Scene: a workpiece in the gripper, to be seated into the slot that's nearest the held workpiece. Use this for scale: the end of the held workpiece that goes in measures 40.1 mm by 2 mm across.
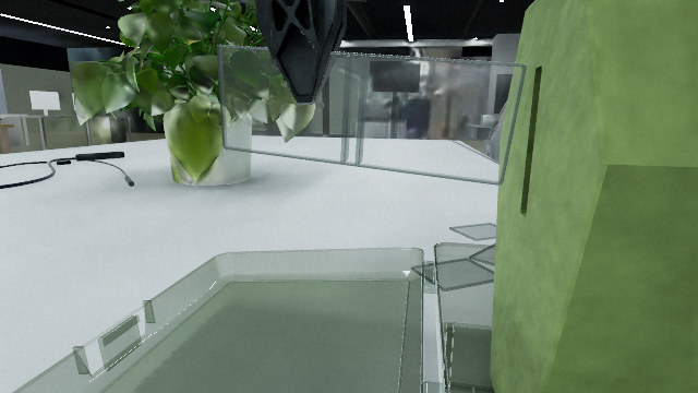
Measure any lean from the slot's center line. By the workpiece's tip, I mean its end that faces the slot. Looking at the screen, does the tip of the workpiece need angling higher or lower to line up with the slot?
Higher

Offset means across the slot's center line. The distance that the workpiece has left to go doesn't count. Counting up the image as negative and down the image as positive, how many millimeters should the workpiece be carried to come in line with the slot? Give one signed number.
+5 mm

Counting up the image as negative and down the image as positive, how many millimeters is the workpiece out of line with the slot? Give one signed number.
-5 mm

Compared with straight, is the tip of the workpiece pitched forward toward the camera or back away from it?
The tip is pitched forward toward the camera.

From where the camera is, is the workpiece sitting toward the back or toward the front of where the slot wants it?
back

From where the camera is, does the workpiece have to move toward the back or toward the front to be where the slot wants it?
front

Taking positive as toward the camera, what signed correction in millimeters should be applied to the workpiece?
+9 mm
